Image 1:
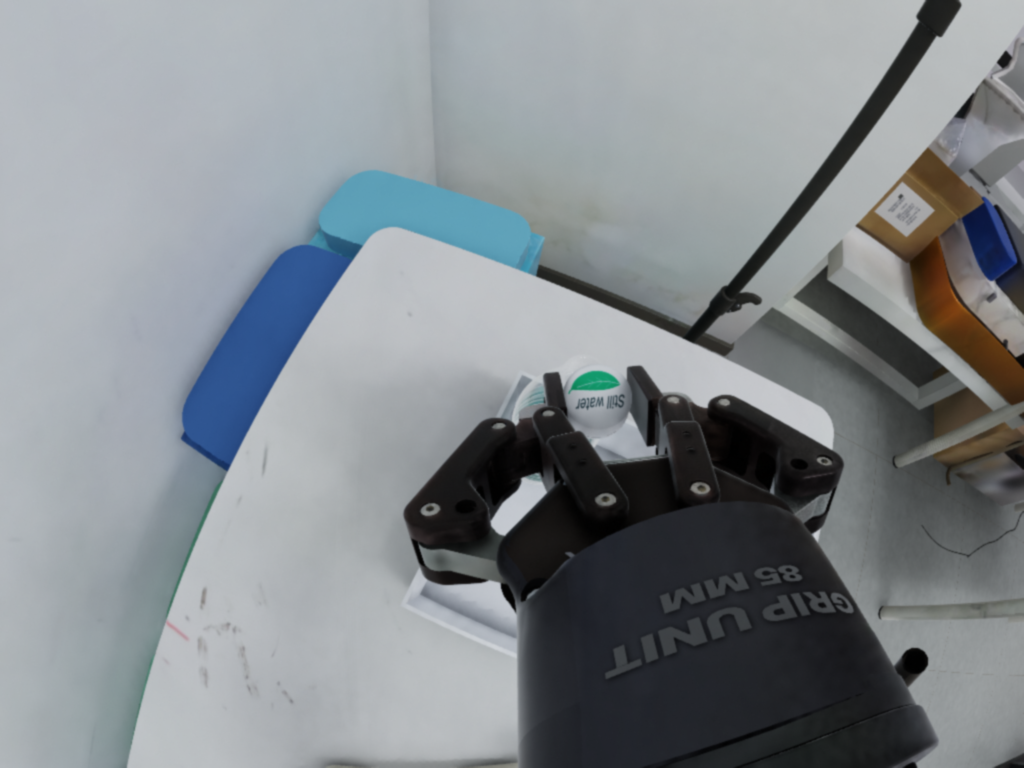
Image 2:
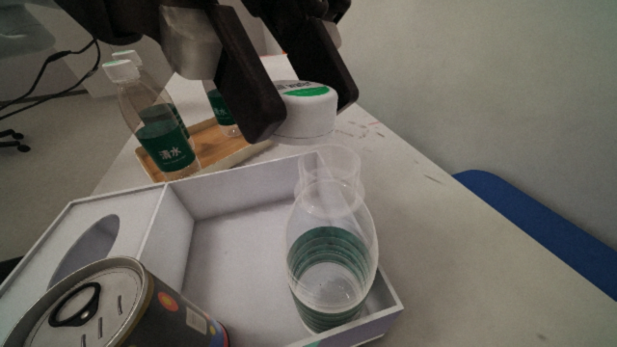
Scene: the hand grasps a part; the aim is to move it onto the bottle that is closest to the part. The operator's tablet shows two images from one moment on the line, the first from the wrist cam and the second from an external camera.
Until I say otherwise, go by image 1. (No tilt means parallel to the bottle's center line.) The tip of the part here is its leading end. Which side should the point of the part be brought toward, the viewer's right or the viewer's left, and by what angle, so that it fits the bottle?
The viewer's left, 10°
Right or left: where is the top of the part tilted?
left
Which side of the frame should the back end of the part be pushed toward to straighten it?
Right
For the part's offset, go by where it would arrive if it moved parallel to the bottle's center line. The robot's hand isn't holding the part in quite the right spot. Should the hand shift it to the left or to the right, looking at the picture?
It should shift it to the left.
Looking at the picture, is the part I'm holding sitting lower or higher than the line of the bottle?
lower
